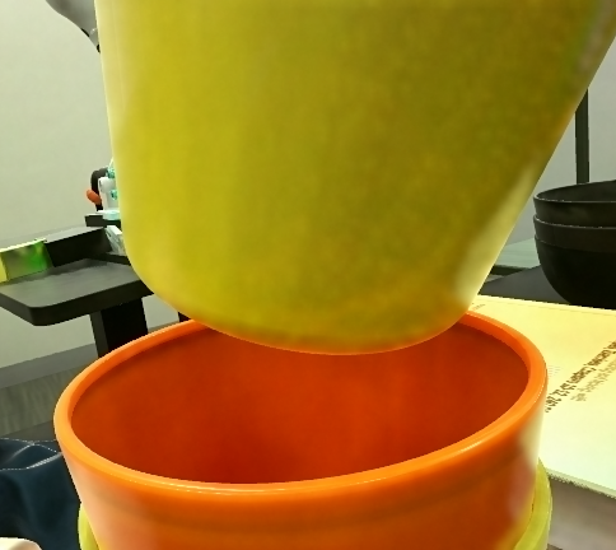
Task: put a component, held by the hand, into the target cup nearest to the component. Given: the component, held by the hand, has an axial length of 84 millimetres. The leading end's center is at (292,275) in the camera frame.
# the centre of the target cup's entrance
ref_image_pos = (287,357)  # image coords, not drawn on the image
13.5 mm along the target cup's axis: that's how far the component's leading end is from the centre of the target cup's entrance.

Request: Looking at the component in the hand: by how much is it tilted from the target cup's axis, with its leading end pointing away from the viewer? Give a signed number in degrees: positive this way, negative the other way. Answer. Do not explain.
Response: 14.0
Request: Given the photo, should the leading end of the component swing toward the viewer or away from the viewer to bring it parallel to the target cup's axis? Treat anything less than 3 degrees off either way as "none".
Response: toward
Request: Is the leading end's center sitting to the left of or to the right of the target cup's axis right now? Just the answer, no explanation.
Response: right
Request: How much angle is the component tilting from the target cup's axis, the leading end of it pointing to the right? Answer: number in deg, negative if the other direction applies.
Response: -15.2
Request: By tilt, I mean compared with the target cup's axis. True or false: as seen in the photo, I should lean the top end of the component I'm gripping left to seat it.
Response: True
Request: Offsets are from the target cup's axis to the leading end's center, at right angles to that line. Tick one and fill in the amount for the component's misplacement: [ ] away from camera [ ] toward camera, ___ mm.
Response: Away from camera, 3.6 mm
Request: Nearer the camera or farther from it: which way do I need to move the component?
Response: Nearer the camera.
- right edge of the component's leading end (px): (440,292)
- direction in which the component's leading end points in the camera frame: [-0.12, 0.89, 0.43]
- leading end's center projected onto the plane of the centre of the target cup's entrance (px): (301,349)
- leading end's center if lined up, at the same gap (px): (277,281)
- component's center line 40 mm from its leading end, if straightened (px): (262,29)
